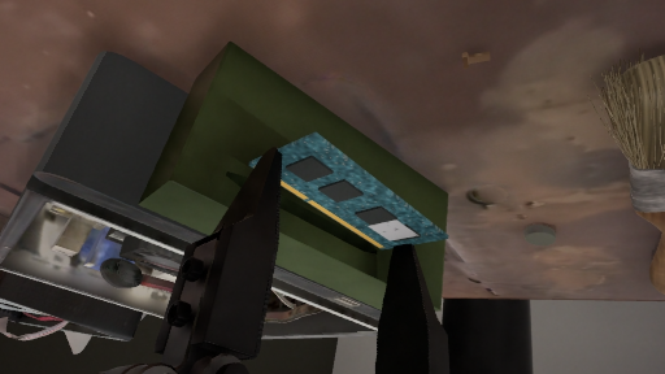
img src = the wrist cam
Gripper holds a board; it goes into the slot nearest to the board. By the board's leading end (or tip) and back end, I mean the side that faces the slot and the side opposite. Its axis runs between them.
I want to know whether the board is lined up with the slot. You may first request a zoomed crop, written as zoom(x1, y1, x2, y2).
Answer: zoom(130, 80, 410, 360)
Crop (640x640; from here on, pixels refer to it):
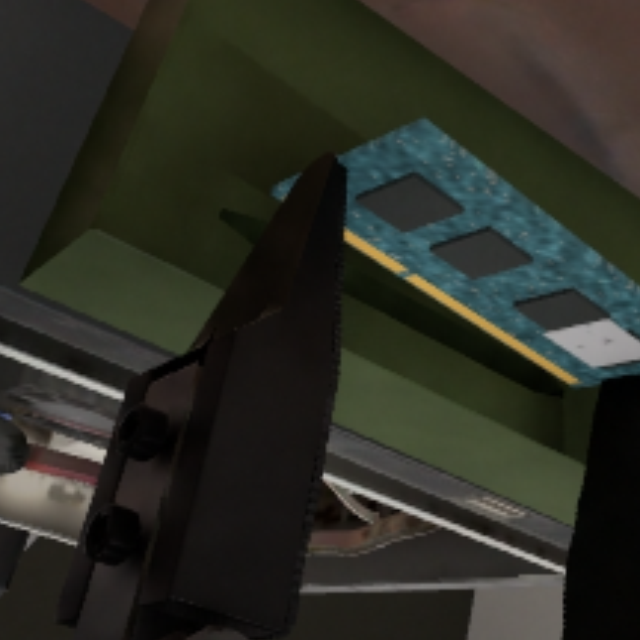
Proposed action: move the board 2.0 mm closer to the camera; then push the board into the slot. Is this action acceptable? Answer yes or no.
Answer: No. Swing the board's back end 4 degrees up in the image and 5 degrees closer to the camera, pivoting on its leading end. Then make that move, and slide it straight in.
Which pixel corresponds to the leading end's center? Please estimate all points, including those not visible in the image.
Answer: (441, 299)
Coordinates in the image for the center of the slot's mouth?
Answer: (410, 313)
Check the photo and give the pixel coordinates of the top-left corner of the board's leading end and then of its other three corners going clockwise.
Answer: (271, 186), (575, 382), (574, 388), (269, 193)
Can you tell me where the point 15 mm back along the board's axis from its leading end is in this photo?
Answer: (514, 280)
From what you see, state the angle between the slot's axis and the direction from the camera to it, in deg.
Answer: 39
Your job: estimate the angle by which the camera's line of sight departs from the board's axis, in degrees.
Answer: 47
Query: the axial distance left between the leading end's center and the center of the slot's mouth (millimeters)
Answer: 5.7
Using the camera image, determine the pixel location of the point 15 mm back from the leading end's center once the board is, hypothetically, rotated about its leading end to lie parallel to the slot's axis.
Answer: (506, 276)
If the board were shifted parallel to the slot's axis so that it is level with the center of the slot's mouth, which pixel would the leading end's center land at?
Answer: (419, 308)
